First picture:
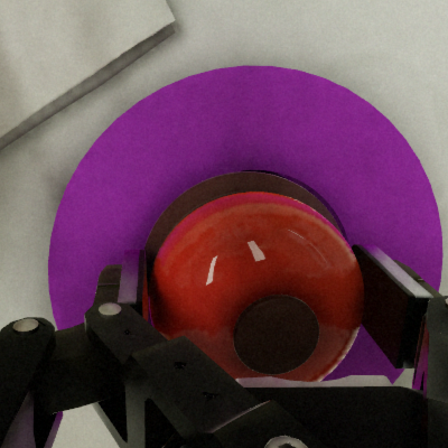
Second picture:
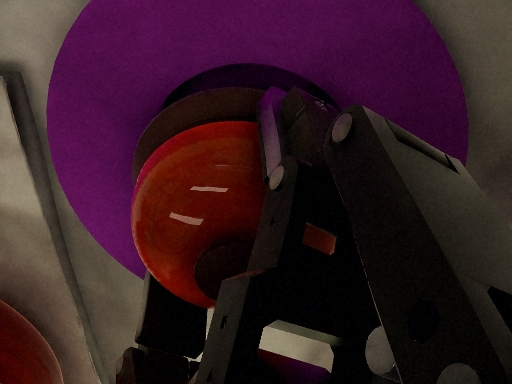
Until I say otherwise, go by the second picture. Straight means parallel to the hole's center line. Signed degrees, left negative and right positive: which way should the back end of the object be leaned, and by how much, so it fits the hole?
-5°
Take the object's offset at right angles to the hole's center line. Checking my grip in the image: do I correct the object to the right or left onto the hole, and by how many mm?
Right, 2.8 mm
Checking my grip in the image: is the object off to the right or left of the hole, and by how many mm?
Left, 2.8 mm
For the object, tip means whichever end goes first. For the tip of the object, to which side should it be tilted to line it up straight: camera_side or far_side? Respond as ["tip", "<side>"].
["tip", "far_side"]
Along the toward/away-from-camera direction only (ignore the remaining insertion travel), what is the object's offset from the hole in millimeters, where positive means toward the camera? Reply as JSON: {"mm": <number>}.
{"mm": -4.0}
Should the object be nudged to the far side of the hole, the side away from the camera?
No
